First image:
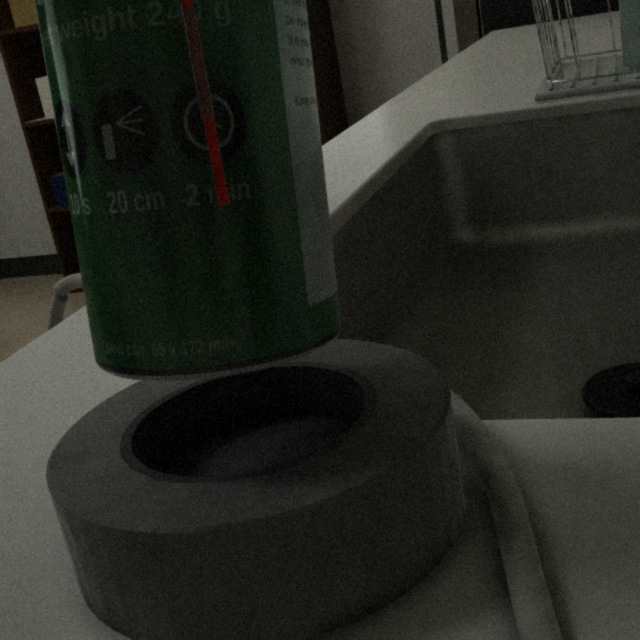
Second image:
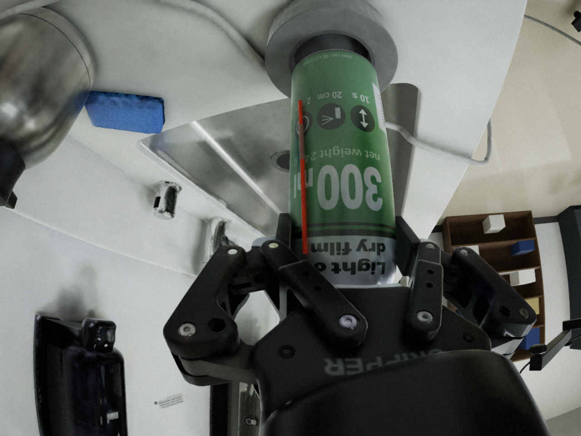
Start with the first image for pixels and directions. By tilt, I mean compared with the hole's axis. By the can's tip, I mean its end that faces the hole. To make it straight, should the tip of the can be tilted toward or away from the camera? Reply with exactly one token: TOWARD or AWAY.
AWAY

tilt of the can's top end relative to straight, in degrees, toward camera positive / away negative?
-7°

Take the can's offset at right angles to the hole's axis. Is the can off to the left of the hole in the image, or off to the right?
It's off to the left.

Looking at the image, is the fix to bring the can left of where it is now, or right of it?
The fix is to bring it right.

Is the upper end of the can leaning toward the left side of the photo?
No

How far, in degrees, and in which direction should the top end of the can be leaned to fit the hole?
4° to the left

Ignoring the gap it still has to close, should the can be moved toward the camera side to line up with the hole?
No

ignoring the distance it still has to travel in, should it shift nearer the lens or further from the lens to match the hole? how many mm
further from the lens, 3.6 mm
